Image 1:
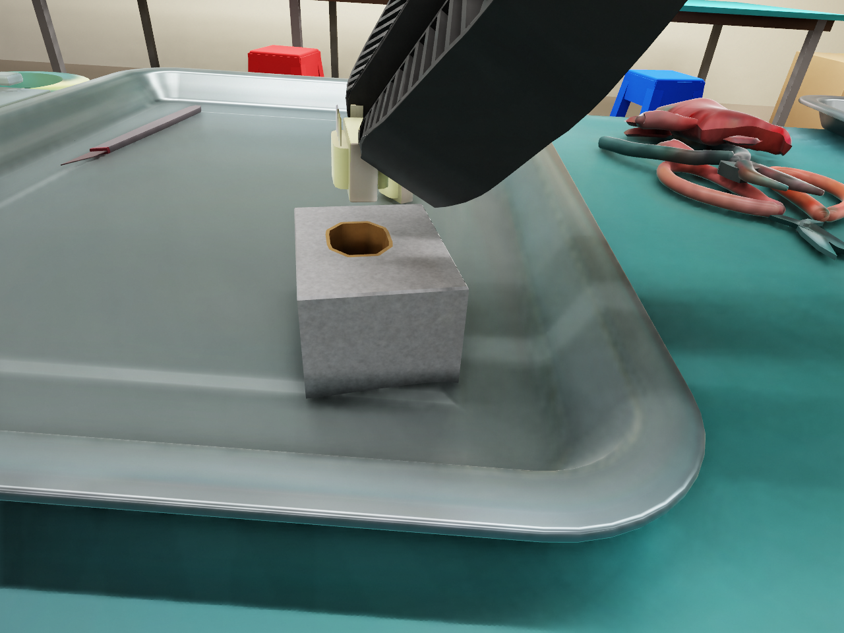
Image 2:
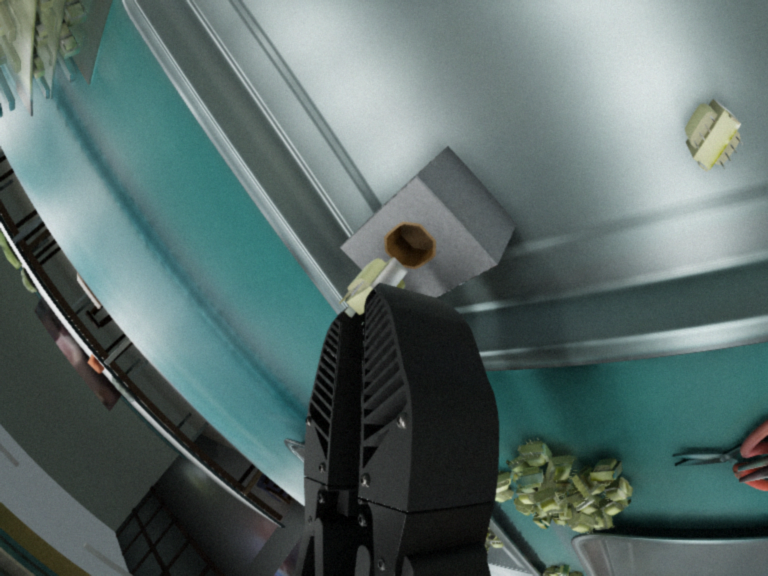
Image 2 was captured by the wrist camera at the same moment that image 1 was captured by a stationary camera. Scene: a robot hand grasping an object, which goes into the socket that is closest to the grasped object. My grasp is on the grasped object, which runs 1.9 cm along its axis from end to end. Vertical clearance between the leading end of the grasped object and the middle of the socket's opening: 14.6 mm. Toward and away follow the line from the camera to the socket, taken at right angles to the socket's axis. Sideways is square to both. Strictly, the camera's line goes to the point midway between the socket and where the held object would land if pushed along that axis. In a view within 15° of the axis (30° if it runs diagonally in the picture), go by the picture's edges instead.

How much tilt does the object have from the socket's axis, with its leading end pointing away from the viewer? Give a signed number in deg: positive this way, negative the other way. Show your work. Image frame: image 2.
If it were straight, the object would be seen about 49° from end-on
It's seen about 54° from end-on
Its tail end leans 54 - 49 = 5° away from the viewer, so its leading end points toward the viewer
So: -5
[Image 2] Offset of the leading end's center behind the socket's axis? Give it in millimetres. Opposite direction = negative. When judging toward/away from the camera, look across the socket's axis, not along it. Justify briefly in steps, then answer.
Image 2: leading end at (387, 272), socket at (409, 246)
Image 1: leading end at (359, 187), socket at (358, 237)
Let g be the gap along the axis, d the offset away from image 2's camera, and s the offset to the right in image 2
s ≈ -0.1 mm
In image 2 it looks 11.3 mm out along the axis: 0.7 g + 0.71 d = 11.3
In image 1 it looks 12.6 mm out along the axis: 0.91 g - 0.41 d + 0.12 s = 12.6
Solving: g = 14.6 mm, d = 1.6 mm
So: 1.6
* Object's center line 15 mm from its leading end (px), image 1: (360, 127)
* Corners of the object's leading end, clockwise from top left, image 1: (343, 173), (368, 173), (377, 203), (349, 203)
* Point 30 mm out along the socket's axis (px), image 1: (357, 122)
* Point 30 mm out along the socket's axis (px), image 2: (366, 299)
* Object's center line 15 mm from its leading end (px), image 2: (363, 302)
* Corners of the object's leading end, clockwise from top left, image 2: (368, 274), (394, 255), (409, 270), (381, 287)
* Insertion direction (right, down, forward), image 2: [0.48, -0.62, 0.62]
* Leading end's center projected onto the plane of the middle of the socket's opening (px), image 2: (407, 248)
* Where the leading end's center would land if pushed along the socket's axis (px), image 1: (360, 240)
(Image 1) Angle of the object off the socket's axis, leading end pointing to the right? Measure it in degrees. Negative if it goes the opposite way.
-2
